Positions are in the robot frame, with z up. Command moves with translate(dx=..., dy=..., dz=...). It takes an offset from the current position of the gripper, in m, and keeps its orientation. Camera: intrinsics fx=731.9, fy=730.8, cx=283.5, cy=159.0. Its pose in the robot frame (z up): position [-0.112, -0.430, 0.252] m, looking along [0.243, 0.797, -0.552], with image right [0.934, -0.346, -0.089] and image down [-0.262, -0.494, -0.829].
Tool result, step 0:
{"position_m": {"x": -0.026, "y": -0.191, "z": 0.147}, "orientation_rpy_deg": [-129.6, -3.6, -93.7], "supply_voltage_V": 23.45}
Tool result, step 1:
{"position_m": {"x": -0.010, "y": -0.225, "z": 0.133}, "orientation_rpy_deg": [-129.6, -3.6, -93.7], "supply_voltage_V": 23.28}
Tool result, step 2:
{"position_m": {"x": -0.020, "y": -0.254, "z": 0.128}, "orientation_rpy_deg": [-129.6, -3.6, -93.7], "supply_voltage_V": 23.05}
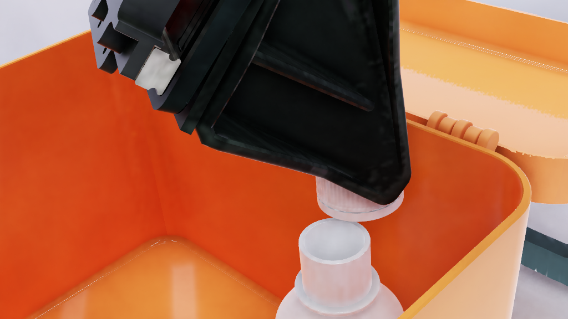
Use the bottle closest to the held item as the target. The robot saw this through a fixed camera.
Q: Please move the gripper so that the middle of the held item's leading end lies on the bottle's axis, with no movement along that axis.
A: translate(dx=-0.013, dy=-0.008, dz=0.000)
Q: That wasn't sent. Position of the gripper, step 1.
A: {"x": -0.010, "y": -0.225, "z": 0.133}
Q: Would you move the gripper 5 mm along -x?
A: translate(dx=-0.005, dy=0.000, dz=0.000)
